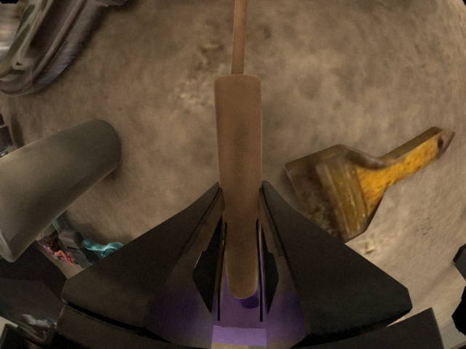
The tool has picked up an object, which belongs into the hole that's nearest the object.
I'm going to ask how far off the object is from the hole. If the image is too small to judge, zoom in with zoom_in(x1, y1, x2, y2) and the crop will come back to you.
zoom_in(180, 159, 370, 349)
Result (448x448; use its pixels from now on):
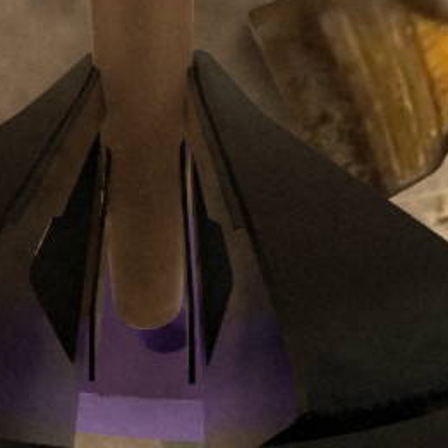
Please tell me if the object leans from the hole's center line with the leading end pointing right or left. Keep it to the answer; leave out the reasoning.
left
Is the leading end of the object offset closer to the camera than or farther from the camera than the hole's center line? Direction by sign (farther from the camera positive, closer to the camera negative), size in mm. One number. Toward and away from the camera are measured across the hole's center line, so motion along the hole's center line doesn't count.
-9.7
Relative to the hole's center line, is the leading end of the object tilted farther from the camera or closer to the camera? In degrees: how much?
closer, 1 degree
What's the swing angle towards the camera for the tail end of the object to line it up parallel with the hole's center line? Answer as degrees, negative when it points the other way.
1
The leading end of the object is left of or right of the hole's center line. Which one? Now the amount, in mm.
left, 4.3 mm
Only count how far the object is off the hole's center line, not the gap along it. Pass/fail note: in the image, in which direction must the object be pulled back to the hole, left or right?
Right
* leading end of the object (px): (147, 306)
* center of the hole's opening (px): (166, 329)
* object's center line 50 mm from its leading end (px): (147, 170)
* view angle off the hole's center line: 31 degrees
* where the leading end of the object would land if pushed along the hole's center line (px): (159, 355)
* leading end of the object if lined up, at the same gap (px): (155, 277)
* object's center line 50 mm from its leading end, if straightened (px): (115, 178)
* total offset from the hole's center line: 10.6 mm
